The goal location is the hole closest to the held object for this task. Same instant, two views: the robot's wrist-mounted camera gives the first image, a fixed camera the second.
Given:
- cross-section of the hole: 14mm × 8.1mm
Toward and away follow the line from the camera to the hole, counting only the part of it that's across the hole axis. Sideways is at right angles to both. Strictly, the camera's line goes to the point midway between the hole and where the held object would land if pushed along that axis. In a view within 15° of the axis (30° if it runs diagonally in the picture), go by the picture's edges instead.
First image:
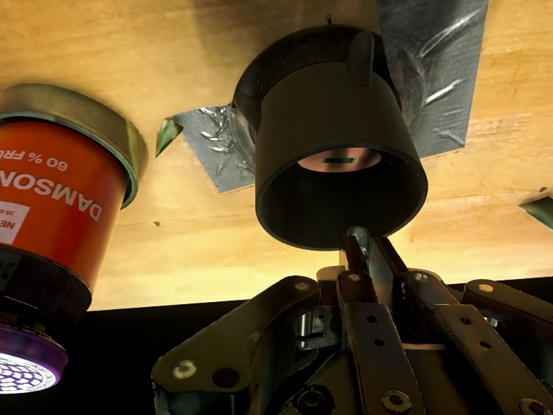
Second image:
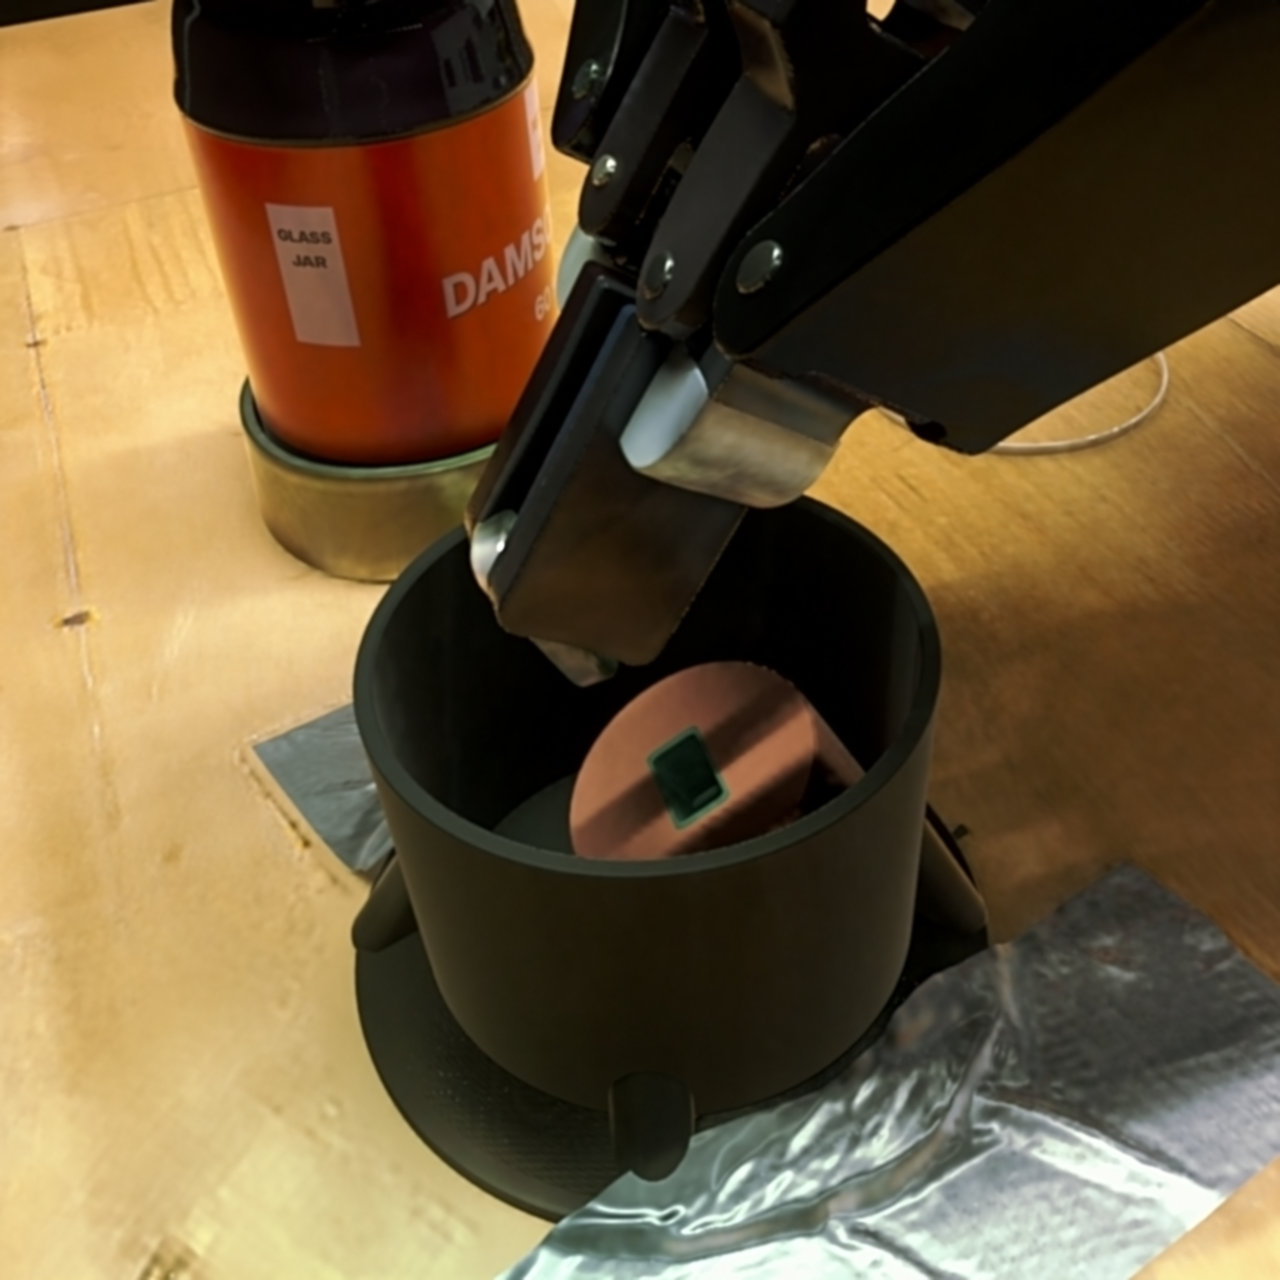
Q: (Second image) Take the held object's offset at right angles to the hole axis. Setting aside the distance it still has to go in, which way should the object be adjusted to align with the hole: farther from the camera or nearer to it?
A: Farther

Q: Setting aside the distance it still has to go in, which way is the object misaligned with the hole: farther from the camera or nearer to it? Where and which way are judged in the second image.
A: Nearer

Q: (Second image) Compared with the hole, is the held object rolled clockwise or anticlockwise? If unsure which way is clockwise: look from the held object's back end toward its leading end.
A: clockwise

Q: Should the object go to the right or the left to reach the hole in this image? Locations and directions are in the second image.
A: The left

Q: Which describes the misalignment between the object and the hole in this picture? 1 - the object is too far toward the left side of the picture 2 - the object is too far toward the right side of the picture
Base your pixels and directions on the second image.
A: 2
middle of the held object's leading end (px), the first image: (357, 226)
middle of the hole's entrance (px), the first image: (338, 160)
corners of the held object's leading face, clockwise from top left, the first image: (347, 226), (352, 225), (369, 226), (363, 228)
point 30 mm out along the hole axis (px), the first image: (340, 219)
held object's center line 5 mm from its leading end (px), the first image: (358, 237)
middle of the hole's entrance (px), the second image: (686, 776)
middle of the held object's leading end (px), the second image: (604, 660)
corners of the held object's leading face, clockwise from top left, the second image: (591, 639), (622, 628), (619, 683), (586, 694)
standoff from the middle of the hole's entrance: 34.2 mm
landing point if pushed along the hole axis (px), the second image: (729, 794)
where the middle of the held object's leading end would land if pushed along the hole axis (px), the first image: (355, 157)

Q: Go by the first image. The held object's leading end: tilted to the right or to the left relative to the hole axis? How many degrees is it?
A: 0°
